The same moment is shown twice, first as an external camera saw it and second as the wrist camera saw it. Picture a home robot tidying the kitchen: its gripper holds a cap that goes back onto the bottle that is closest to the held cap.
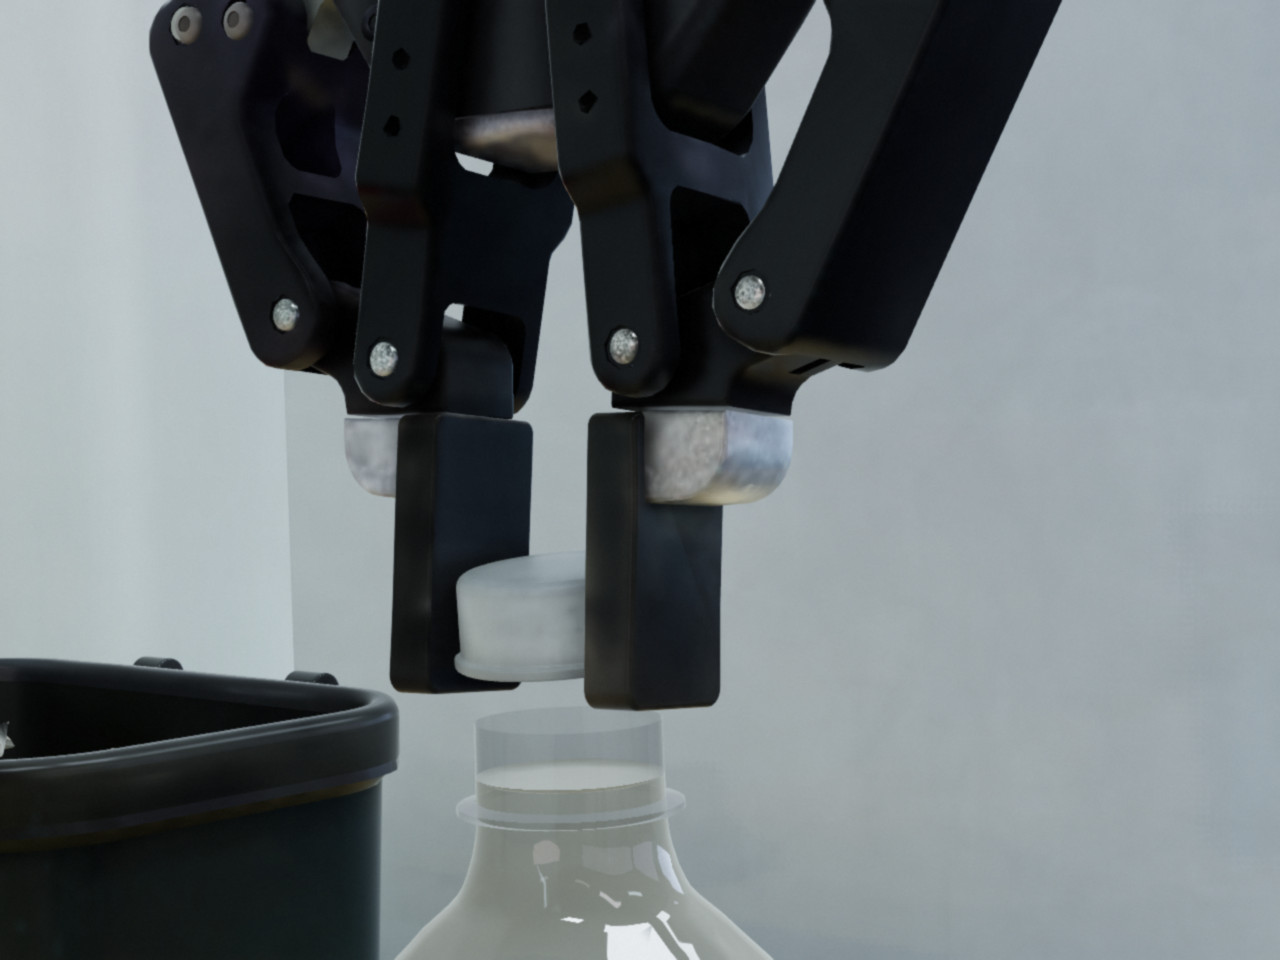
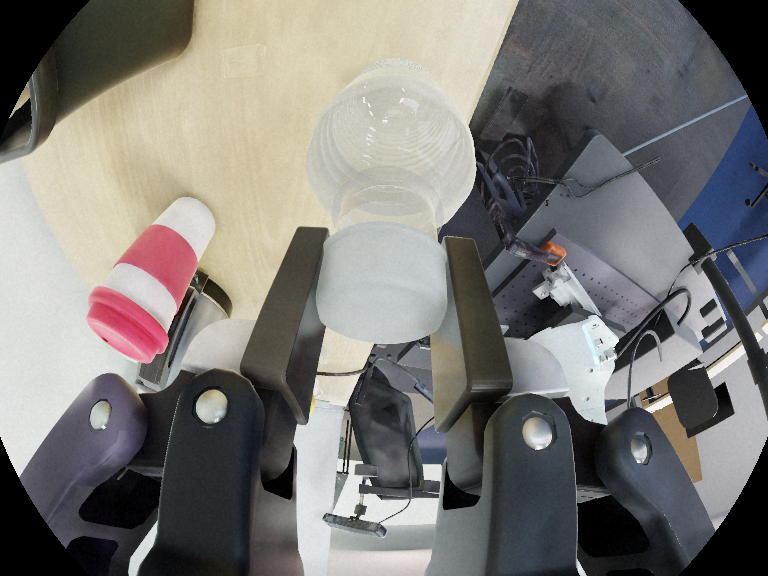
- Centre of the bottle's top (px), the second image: (386, 226)
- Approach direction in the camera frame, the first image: [0.03, 1.00, 0.04]
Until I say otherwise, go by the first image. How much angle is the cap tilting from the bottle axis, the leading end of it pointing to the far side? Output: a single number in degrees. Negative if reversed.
+5
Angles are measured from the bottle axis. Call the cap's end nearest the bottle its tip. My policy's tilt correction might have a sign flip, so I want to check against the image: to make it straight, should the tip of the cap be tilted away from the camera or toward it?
The tip should be tilted toward the camera.
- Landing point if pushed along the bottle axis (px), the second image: (386, 226)
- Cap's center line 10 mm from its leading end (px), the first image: (558, 583)
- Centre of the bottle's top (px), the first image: (570, 773)
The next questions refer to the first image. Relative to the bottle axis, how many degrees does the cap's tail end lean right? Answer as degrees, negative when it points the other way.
-3
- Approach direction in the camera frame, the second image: [0.05, -0.76, 0.64]
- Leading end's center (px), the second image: (383, 269)
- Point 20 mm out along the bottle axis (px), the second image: (383, 284)
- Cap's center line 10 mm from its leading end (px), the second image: (380, 308)
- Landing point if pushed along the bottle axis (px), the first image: (568, 773)
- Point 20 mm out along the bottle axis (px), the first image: (565, 624)
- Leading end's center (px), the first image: (564, 657)
